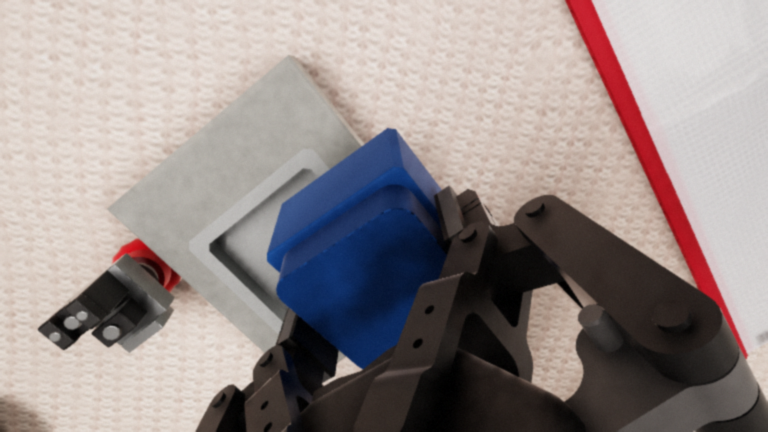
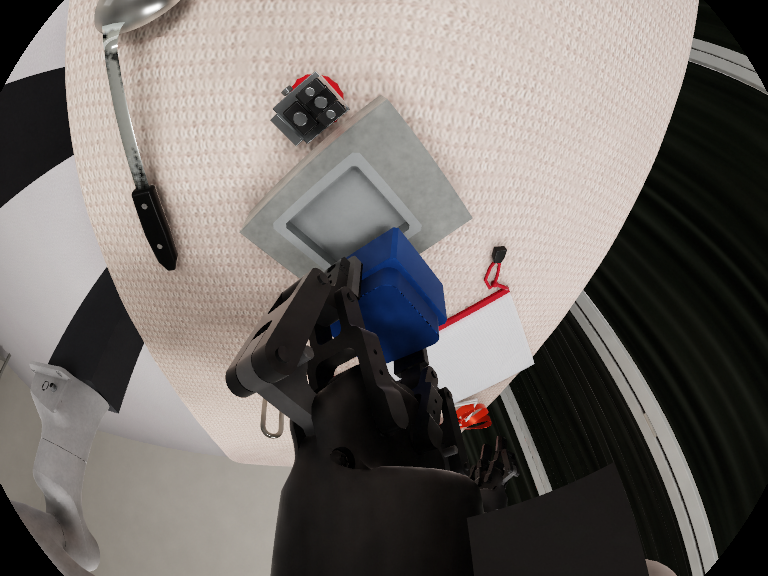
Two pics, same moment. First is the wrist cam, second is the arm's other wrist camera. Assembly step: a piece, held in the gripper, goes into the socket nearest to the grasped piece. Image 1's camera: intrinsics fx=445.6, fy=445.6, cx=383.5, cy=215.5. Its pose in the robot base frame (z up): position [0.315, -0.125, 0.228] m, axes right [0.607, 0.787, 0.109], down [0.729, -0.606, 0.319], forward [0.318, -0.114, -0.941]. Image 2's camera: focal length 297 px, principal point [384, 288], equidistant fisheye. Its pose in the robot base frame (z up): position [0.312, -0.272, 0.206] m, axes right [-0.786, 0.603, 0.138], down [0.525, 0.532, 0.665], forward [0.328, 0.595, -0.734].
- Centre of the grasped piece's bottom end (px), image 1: [377, 217]
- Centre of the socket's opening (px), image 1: [301, 255]
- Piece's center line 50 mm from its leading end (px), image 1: [383, 294]
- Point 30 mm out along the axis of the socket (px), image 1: [297, 285]
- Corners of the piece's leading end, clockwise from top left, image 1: [278, 205], [392, 123], [472, 229], [366, 293]
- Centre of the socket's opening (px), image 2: [348, 225]
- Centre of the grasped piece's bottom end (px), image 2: [386, 277]
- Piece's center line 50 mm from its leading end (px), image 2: [379, 329]
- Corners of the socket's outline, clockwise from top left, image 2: [283, 225], [354, 163], [411, 227], [344, 275]
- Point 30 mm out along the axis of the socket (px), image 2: [350, 250]
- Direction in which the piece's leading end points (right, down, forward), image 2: [0.08, -0.62, 0.78]
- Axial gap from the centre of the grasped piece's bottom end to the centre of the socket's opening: 16.6 mm
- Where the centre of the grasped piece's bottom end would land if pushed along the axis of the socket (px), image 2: [382, 263]
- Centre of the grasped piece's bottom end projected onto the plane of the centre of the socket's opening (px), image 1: [374, 206]
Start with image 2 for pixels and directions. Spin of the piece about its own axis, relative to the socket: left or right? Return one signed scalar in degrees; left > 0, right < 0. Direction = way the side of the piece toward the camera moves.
0
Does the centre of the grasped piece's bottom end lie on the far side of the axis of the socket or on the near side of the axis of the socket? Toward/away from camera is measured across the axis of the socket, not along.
Far side
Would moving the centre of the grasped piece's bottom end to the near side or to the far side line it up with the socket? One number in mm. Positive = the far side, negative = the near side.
-37.0
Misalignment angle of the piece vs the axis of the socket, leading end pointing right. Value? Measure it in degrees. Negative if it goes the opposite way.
12
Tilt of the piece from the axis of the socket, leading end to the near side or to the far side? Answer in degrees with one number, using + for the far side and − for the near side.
5
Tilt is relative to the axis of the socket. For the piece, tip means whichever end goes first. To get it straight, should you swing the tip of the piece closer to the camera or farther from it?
closer
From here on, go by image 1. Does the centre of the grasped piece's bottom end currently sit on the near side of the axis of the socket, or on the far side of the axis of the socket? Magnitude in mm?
Near side, 23.5 mm
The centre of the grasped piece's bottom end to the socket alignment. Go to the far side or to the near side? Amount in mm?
Far side, 23.5 mm
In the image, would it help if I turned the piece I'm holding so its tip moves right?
No
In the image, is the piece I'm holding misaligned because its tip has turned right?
Yes
